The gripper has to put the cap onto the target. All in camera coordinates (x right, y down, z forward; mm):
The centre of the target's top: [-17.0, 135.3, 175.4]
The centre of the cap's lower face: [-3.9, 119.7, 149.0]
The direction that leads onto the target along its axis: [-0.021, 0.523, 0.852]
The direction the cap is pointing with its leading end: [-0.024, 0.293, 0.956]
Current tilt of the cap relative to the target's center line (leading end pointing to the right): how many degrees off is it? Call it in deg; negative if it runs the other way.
0

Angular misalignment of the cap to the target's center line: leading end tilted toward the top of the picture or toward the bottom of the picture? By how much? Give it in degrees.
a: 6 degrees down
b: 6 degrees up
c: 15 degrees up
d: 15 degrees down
c

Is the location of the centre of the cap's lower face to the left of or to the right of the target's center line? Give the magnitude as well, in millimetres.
Right, 12 mm

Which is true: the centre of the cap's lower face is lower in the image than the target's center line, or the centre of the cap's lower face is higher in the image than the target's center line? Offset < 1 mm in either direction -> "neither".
neither
